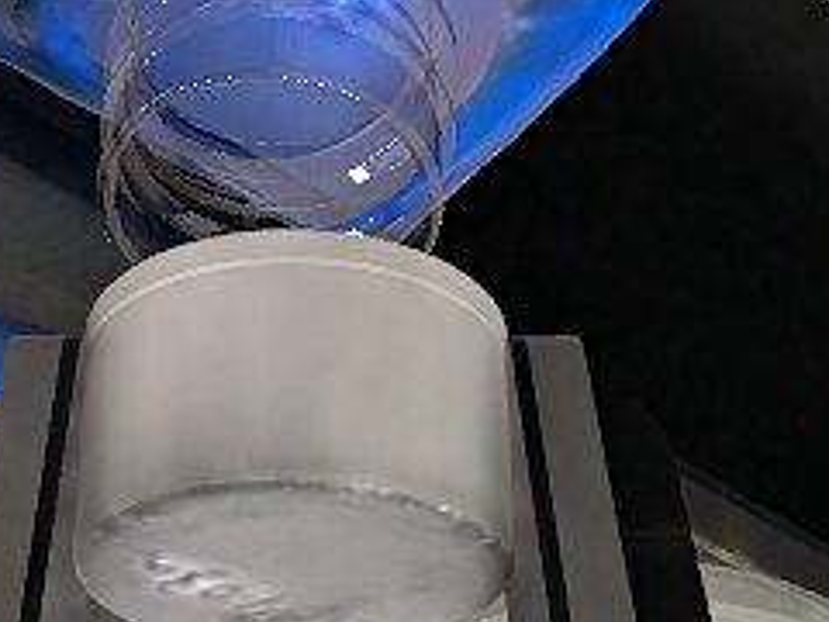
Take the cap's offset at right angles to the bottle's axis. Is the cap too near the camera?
No

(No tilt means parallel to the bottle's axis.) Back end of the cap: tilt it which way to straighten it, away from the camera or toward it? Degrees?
Toward the camera, 14.2°

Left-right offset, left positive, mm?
-3 mm

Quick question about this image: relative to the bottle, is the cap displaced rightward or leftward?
It's displaced rightward.
